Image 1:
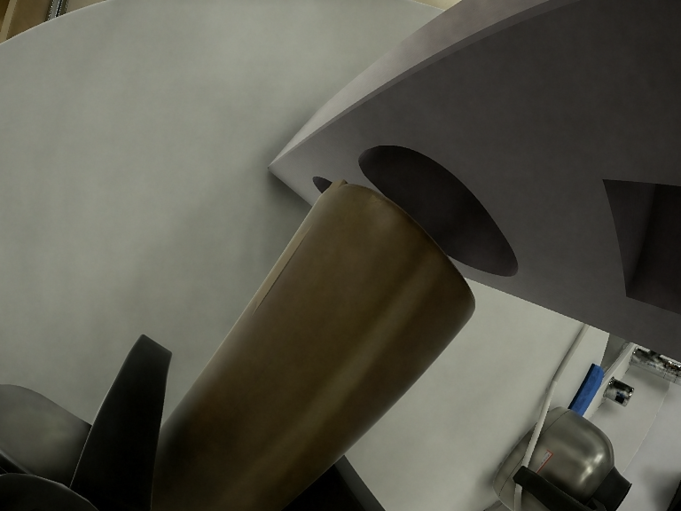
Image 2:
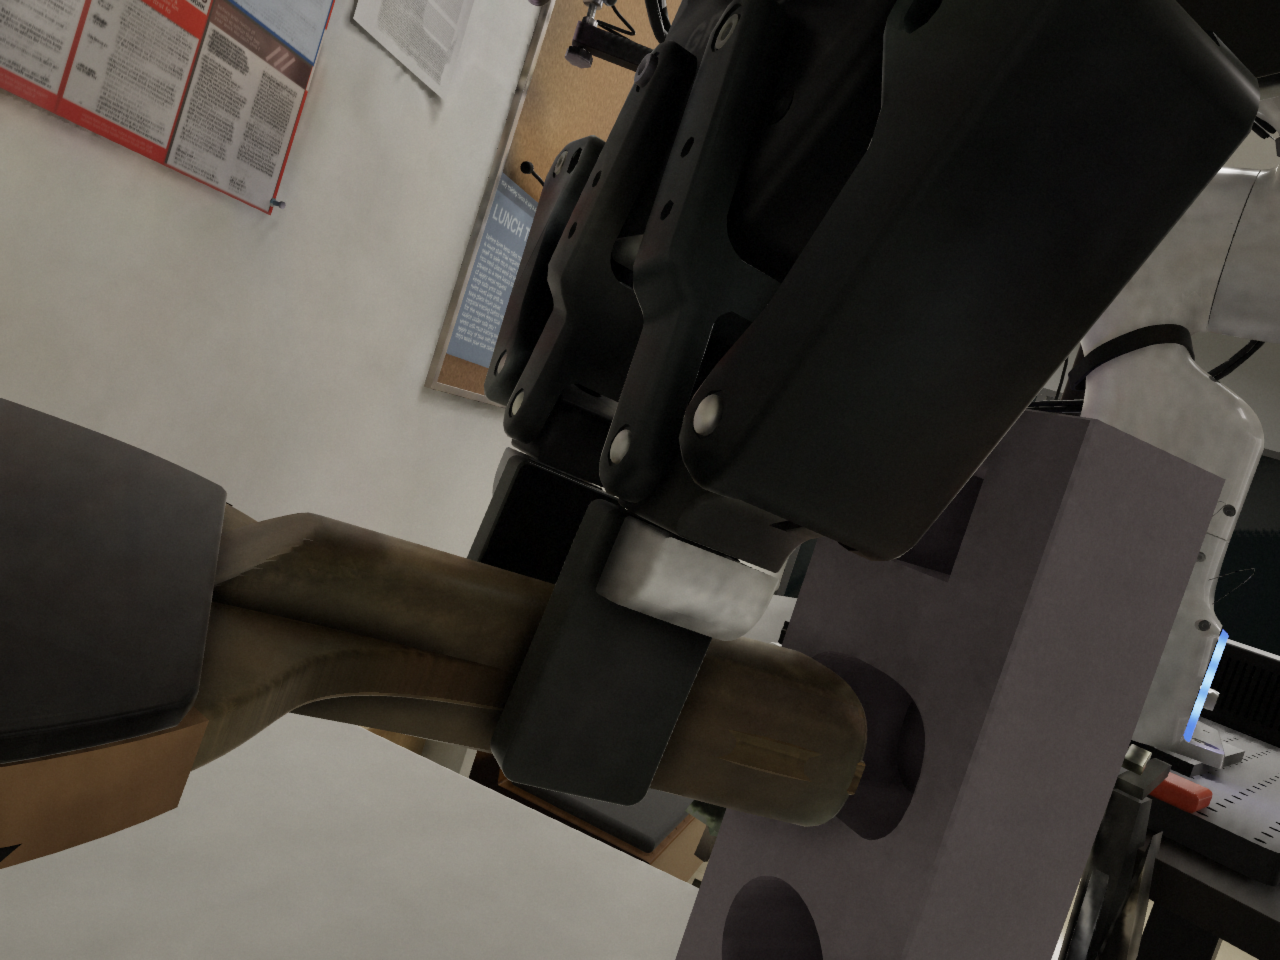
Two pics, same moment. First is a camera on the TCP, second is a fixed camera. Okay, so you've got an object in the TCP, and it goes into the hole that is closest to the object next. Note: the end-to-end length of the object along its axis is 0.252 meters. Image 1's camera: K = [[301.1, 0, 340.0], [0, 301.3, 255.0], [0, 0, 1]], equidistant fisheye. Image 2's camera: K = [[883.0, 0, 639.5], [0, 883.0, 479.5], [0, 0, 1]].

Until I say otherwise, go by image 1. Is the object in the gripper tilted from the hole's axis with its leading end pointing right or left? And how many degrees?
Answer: right, 1°
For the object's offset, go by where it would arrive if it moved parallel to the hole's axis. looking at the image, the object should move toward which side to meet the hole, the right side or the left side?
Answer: the right side
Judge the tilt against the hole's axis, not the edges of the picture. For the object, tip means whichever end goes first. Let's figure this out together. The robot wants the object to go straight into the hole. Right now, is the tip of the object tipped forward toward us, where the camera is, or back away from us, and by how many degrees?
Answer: Back away from us, 4 degrees.
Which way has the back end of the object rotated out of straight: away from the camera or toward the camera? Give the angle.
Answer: Toward the camera, 4°
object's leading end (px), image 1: (405, 246)
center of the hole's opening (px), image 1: (438, 217)
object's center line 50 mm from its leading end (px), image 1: (233, 452)
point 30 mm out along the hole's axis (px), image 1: (338, 352)
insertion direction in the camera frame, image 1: [0.60, -0.79, 0.07]
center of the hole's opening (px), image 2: (845, 739)
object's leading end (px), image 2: (804, 735)
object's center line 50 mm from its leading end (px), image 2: (552, 674)
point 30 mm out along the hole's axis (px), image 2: (711, 720)
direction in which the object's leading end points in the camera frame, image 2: [0.85, 0.31, 0.42]
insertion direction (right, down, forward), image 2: [0.84, 0.25, 0.47]
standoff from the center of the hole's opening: 0.0081 m
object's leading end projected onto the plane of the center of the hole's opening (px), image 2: (838, 740)
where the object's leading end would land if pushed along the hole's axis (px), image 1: (430, 211)
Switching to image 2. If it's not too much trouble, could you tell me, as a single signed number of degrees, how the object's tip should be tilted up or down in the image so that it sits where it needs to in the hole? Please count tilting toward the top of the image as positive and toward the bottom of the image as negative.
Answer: +4°
